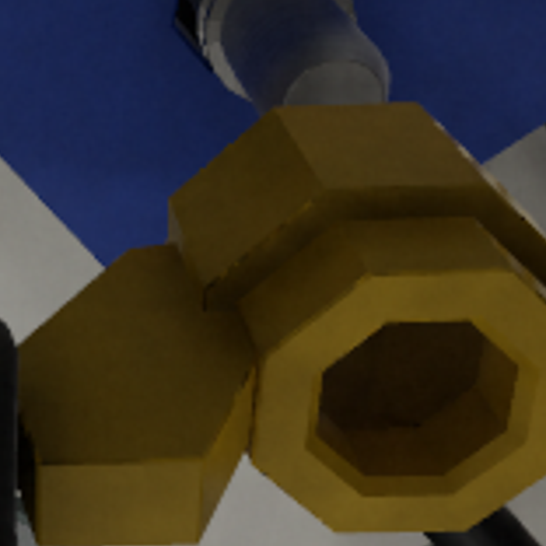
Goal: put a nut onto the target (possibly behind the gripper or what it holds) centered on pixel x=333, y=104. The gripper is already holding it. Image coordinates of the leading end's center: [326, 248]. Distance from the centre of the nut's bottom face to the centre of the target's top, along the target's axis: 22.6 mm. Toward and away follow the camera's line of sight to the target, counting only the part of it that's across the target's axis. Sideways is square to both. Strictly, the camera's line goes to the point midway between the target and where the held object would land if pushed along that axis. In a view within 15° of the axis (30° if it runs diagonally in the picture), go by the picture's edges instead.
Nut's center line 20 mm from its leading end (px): [392, 361]
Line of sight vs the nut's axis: 35 deg
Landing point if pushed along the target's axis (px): [269, 151]
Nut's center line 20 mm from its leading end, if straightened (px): [394, 362]

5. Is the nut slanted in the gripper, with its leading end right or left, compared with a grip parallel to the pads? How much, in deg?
1 deg left

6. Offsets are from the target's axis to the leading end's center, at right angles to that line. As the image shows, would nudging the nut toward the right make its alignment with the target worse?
No

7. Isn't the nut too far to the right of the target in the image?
No
